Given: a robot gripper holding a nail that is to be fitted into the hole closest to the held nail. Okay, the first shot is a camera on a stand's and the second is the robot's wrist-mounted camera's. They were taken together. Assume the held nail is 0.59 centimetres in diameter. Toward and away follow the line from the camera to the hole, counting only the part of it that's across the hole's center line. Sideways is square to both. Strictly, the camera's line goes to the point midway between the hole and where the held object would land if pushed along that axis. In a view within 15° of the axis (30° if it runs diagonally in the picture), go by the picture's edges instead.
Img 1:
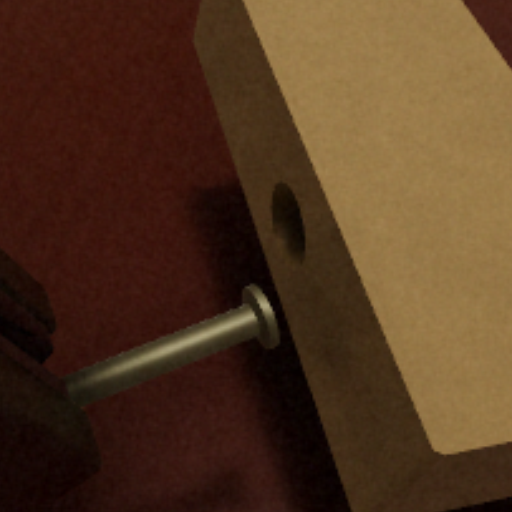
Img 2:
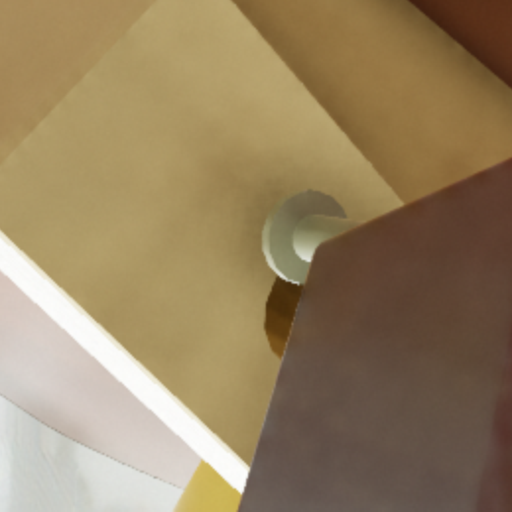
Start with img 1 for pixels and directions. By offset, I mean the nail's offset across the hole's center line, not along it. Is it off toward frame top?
No
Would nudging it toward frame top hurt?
No
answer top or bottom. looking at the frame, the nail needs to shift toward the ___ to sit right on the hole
top
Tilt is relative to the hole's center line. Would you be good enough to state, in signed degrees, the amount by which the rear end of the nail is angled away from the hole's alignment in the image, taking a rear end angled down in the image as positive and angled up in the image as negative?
+11°
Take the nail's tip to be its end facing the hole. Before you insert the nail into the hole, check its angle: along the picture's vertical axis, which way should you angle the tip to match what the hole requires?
Down
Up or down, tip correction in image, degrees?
Down 11°
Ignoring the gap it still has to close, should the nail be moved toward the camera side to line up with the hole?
No
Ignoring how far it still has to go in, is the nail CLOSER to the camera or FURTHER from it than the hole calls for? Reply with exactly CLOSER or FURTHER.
CLOSER
